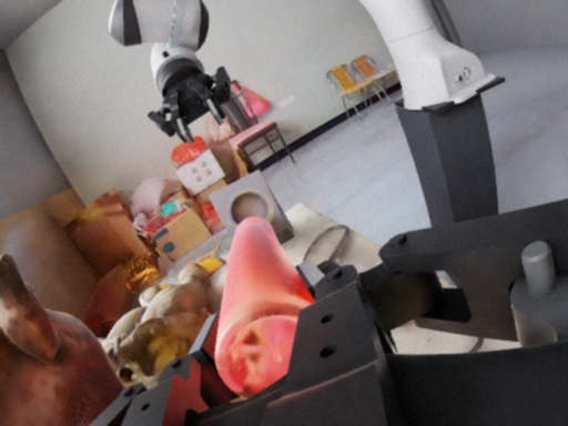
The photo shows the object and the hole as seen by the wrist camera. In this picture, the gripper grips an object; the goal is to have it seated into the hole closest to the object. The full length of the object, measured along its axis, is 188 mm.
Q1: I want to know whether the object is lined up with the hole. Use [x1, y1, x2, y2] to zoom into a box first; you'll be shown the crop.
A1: [200, 170, 340, 310]
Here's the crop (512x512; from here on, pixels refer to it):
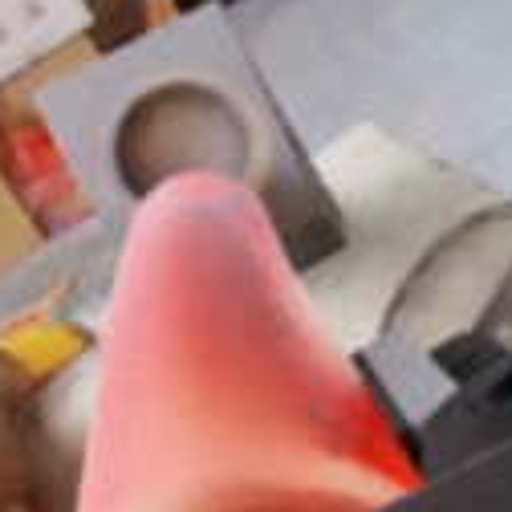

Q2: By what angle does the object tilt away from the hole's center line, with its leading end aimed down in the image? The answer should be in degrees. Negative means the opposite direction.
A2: -2

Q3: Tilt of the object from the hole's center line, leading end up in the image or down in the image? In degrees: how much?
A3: up, 2°

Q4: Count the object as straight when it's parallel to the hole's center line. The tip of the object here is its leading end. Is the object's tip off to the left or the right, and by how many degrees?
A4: The left, 4°

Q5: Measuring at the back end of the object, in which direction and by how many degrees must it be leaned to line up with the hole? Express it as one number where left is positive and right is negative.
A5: +4°

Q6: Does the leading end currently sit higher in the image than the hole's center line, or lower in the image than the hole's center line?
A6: lower
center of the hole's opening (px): (178, 153)
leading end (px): (201, 242)
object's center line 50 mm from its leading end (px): (209, 286)
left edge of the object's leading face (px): (128, 243)
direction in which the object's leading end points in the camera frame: [-0.14, -0.10, 0.99]

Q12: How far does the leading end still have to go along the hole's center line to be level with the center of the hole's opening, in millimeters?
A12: Unclear when looking along the axis: roughly 0 to 26 mm. A look from the side would settle it.
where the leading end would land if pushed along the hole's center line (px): (202, 236)
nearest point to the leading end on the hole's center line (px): (176, 156)
